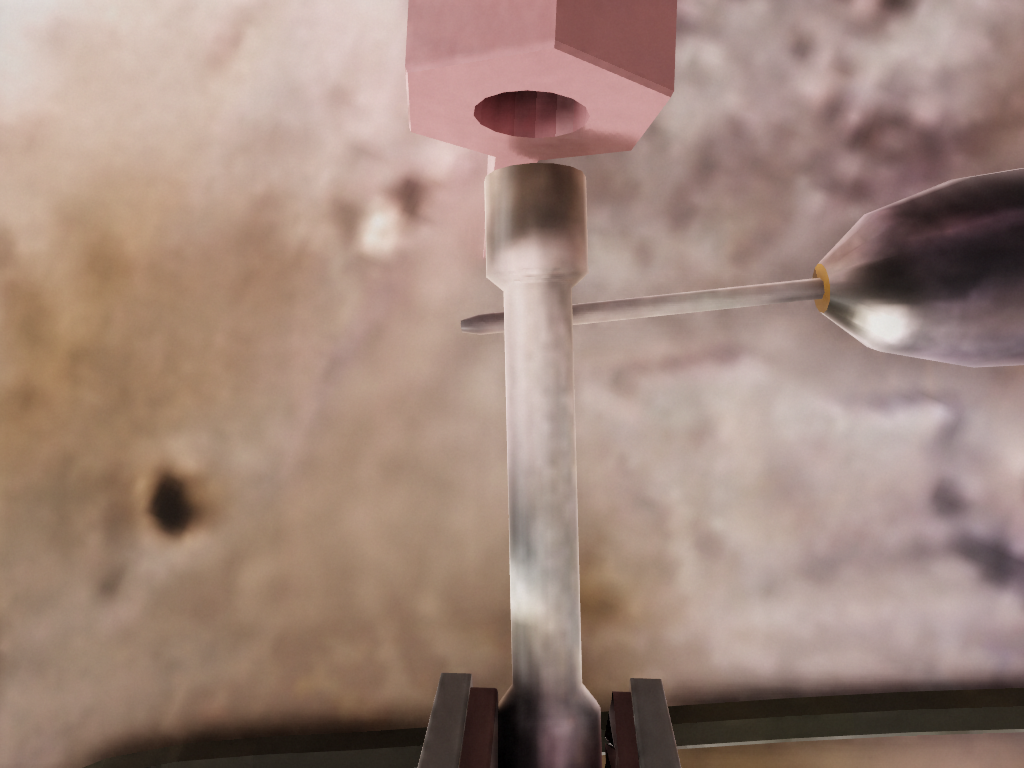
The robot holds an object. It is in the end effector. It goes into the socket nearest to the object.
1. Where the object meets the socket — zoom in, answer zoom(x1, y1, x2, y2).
zoom(170, 20, 680, 530)
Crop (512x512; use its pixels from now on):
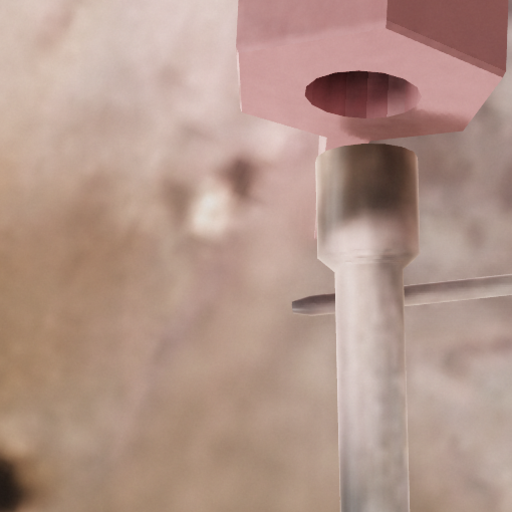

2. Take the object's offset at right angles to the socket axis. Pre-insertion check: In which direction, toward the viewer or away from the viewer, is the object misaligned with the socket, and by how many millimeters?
Away from the viewer, 7.1 mm

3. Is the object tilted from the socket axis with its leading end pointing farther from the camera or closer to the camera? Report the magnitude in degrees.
1° closer

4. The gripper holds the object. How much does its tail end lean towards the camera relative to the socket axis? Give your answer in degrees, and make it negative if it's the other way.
-1

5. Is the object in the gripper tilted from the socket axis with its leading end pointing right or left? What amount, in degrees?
4° left

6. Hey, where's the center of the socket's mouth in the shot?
(362, 96)

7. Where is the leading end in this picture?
(366, 160)

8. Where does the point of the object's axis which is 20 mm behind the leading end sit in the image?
(370, 330)

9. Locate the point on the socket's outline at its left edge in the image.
(304, 94)

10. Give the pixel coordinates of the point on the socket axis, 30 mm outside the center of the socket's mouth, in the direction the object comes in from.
(350, 372)

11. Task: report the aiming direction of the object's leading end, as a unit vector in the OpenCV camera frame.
[-0.02, -1.00, 0.04]

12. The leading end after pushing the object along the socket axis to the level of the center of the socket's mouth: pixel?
(367, 121)

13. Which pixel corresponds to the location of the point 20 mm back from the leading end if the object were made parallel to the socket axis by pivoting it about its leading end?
(358, 330)
